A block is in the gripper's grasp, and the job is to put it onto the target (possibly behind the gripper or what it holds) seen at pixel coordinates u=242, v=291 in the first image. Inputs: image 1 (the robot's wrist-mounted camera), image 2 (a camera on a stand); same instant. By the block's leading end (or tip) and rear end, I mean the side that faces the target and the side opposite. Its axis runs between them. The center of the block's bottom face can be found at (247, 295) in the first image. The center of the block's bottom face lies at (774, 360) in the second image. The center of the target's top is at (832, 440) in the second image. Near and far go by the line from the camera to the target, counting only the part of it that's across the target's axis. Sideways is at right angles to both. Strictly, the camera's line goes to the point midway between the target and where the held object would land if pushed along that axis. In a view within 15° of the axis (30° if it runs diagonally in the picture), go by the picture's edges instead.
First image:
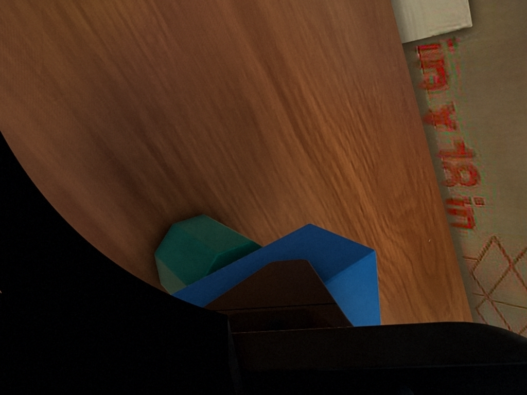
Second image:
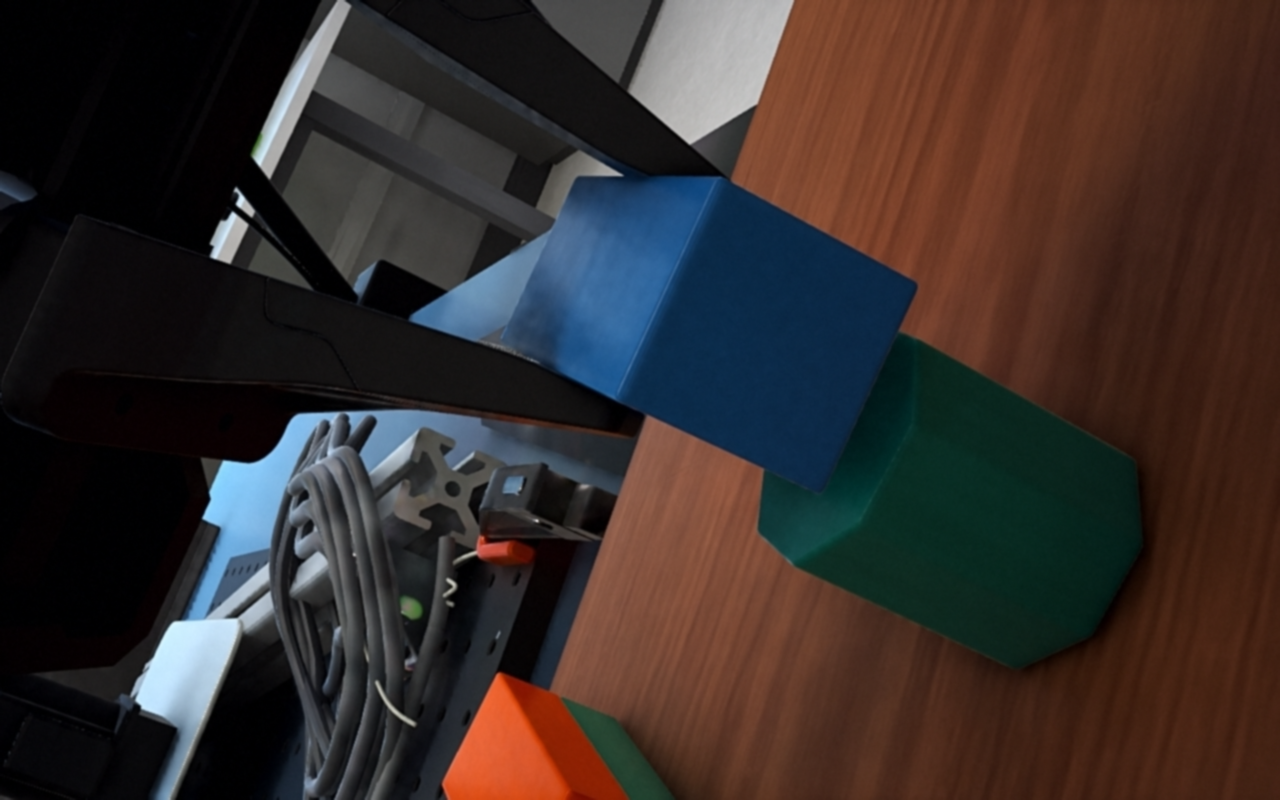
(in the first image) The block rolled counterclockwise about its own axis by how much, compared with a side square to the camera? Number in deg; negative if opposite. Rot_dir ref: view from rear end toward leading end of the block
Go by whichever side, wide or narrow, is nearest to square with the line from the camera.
-31
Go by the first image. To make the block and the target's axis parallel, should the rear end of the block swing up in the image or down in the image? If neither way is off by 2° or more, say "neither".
neither
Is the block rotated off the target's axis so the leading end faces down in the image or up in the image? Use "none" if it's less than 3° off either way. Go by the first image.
none
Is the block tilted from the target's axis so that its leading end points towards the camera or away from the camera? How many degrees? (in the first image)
1° towards
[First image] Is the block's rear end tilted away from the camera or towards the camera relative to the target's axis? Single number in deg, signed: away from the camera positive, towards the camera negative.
+1
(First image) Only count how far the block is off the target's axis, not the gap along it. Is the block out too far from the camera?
No
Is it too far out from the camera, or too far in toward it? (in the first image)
Too far in toward the camera, 7.3 mm.
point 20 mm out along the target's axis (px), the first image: (274, 316)
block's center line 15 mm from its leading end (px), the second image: (683, 315)
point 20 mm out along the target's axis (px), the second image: (713, 379)
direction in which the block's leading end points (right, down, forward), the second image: [0.85, 0.40, 0.35]
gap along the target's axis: 11.5 mm
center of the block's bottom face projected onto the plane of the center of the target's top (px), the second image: (840, 395)
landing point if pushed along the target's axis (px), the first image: (229, 281)
